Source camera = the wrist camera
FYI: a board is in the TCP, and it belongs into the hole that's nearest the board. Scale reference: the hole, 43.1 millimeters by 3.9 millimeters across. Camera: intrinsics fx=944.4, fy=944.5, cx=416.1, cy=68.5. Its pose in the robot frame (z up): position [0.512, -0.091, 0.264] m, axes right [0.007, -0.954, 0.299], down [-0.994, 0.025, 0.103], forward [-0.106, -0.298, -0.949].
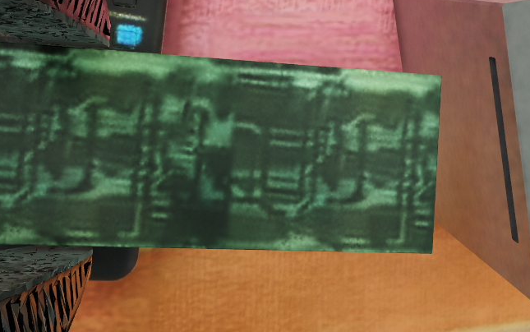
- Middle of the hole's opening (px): (503, 150)
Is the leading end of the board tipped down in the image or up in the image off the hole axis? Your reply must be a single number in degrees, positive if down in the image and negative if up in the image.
14
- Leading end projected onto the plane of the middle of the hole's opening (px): (494, 151)
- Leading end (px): (436, 163)
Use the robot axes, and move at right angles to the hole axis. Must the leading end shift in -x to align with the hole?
No
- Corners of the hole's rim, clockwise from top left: (488, 56), (495, 57), (518, 244), (512, 239)
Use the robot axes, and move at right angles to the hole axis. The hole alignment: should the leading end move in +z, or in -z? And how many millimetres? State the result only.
6.3 mm +z
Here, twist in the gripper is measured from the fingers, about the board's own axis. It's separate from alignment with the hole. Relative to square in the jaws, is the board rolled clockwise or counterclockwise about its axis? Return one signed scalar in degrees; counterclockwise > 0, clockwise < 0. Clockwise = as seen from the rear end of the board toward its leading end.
0
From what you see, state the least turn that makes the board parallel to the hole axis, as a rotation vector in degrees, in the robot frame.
[2, 0, 14]
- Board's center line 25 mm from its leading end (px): (328, 158)
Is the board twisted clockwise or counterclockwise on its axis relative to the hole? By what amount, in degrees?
10° counterclockwise
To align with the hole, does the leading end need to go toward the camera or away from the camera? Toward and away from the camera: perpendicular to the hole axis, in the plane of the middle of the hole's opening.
Toward
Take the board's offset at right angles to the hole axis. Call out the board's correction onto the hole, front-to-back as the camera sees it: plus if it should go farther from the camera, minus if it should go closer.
-6.4 mm
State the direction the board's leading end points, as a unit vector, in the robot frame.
[-0.09, -0.99, 0.04]
